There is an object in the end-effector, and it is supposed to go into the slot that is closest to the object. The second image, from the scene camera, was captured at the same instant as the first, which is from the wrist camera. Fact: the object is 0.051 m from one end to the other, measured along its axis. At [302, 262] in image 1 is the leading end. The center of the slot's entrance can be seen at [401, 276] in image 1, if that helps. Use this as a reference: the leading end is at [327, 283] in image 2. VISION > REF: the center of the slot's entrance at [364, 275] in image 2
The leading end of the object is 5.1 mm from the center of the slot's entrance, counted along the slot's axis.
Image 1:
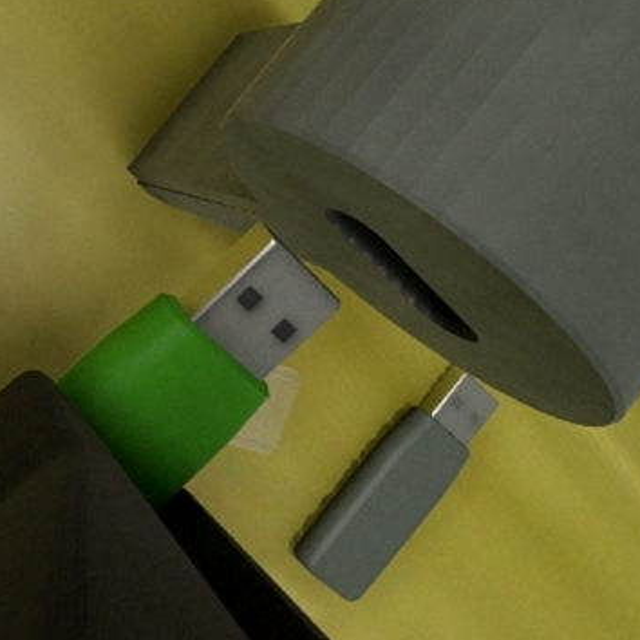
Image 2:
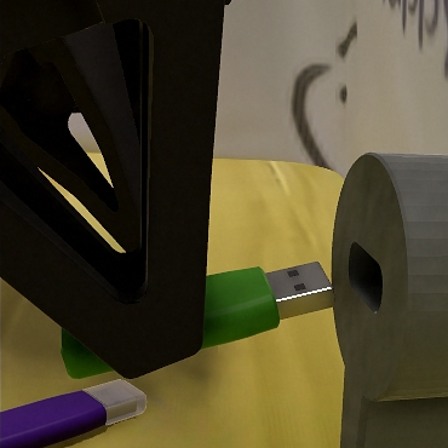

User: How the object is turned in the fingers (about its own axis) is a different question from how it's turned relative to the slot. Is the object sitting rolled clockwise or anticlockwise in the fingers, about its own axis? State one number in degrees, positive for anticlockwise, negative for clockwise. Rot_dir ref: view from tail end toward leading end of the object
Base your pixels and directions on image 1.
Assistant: -9
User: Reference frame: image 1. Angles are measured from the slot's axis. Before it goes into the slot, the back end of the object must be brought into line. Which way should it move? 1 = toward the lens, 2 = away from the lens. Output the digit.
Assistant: 1
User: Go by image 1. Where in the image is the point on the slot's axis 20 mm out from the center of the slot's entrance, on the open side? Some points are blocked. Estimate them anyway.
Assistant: [274, 432]
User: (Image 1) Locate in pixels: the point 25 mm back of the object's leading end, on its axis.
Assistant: [125, 429]
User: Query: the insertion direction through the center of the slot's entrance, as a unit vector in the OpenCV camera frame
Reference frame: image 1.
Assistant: [0.64, -0.77, 0.03]
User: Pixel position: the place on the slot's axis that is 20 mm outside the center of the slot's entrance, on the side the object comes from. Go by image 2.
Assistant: [261, 277]
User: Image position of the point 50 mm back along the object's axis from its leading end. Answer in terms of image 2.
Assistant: [67, 344]
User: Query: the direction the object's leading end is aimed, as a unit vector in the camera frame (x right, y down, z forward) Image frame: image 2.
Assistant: [0.95, -0.21, 0.25]
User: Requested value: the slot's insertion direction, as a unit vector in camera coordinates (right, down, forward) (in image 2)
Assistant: [0.94, 0.00, 0.34]
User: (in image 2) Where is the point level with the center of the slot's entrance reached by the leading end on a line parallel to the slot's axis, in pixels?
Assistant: [351, 282]
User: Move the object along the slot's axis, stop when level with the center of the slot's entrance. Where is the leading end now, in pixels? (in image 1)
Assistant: [334, 223]
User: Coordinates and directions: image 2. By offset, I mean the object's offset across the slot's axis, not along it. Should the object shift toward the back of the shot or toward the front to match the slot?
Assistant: Toward the front
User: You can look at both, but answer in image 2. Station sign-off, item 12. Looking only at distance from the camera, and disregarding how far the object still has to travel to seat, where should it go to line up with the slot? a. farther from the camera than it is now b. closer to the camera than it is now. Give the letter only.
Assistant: b
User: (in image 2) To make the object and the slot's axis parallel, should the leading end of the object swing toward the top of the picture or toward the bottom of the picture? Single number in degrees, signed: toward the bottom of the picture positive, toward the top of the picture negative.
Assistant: 12
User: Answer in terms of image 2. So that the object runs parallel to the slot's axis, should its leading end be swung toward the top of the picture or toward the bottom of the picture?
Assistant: down
